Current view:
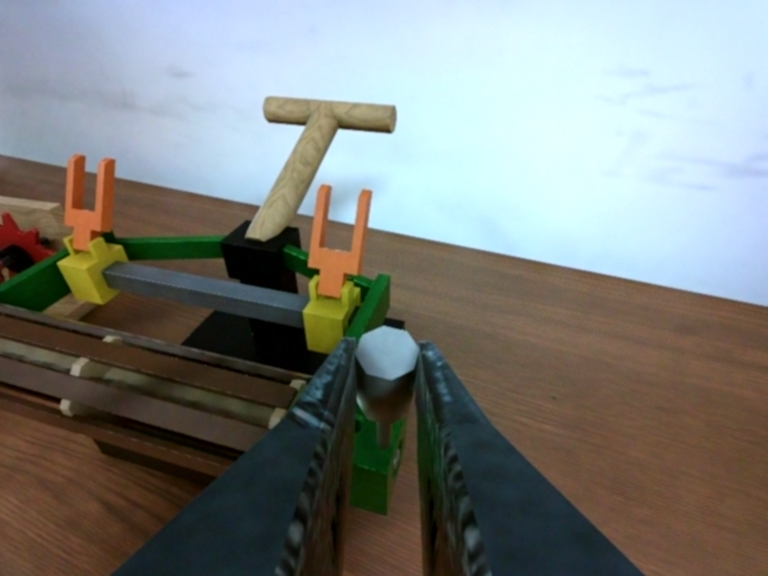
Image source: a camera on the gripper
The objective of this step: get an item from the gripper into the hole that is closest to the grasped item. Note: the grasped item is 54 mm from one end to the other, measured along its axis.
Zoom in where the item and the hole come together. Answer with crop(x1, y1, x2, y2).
crop(340, 340, 500, 500)
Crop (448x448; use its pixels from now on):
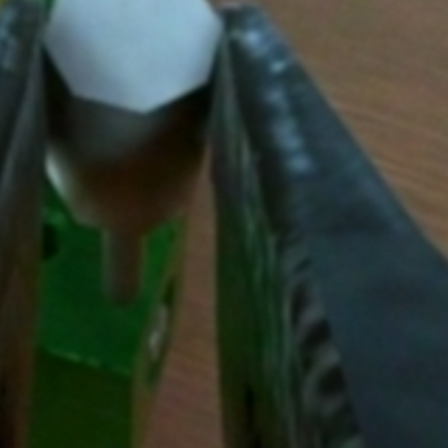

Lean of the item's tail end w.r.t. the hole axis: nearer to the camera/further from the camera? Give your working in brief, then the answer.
If it were straight, the item would be seen about 33° from end-on
It's seen about 22° from end-on
Its tail end leans 33 - 22 = 11° nearer to the camera, so its lower end points further from the camera
Answer: Nearer

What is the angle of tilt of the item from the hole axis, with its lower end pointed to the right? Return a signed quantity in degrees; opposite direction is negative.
0

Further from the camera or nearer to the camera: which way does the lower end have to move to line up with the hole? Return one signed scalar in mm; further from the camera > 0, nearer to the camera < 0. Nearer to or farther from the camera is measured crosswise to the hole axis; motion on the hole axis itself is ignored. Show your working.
Lower end at (121, 302), hole at (38, 235)
Gap along the axis ≈ 1.5 mm
Pushed straight in, it lands at (121, 309)
Its miss has a component of 78.0 px nearer to the camera
Scale that way ≈ 7.36 px/mm
Offset = 78.0 / 7.36 = 10.6 mm
Answer: 10.6

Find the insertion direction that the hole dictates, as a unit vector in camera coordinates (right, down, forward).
[-0.01, 0.81, 0.59]

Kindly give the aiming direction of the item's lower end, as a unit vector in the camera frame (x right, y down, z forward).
[-0.02, 0.69, 0.72]

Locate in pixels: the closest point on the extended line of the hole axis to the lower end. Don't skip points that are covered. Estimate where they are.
(37, 227)

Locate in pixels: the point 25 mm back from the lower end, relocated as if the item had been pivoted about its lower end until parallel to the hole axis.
(123, 161)
